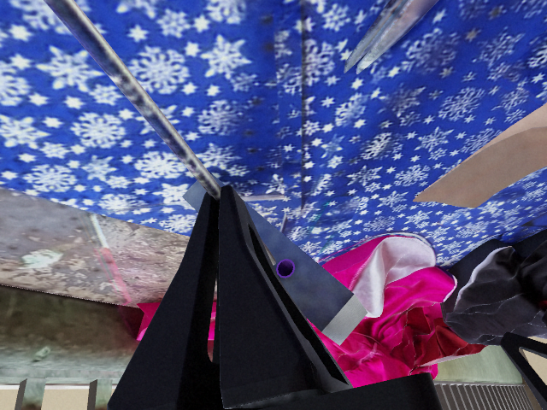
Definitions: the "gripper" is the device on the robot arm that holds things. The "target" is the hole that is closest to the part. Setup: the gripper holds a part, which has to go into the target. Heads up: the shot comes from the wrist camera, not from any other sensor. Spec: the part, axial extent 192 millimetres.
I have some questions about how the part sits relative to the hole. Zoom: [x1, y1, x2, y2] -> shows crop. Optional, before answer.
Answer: [230, 210, 330, 310]
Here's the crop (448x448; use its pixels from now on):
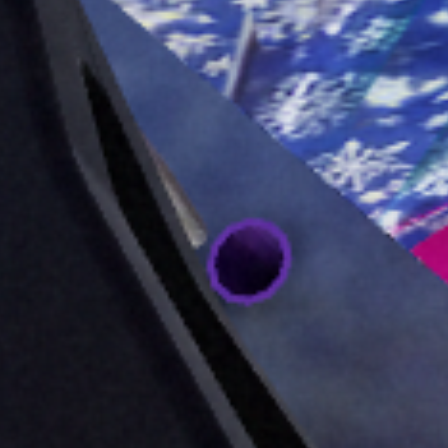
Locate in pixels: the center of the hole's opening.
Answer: (248, 261)
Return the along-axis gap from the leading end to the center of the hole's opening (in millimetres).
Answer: 8.3 mm
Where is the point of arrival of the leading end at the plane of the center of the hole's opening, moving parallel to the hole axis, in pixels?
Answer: (225, 262)
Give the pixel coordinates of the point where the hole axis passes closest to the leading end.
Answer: (223, 236)
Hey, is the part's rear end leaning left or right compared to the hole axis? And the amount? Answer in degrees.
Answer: Hard to tell from this view: probably between 27.0° left and 21.0° right. A closer look or another angle would help.
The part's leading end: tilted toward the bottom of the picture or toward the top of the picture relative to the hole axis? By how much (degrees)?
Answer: Unclear from this view: probably between 18.0° up and 30.0° down. I'd look again from closer, or from another side.
